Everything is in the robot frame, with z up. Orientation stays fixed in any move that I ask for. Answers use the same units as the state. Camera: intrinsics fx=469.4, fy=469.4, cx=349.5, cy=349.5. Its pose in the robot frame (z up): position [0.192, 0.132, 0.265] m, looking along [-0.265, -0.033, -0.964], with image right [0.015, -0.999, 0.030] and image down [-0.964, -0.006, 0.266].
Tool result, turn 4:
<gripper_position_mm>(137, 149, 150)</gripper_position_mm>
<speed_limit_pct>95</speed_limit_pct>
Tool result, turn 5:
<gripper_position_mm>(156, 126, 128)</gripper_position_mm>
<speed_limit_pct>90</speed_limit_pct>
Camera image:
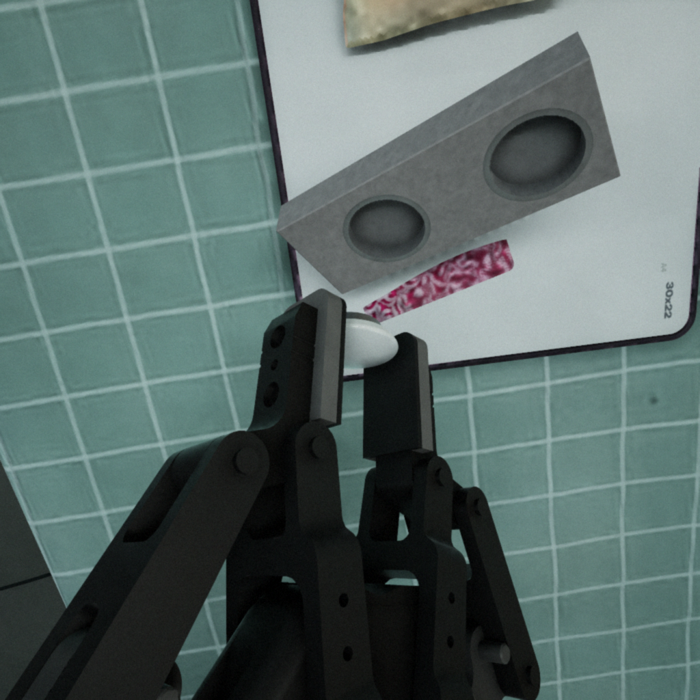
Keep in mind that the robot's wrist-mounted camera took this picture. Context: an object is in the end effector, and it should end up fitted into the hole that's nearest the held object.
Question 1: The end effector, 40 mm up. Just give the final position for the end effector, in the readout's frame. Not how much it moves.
(156, 126, 168)
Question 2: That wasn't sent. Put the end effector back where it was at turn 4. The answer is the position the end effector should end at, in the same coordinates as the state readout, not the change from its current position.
(137, 149, 150)
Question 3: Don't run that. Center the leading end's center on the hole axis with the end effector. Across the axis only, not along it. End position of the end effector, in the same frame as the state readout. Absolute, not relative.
(148, 114, 122)
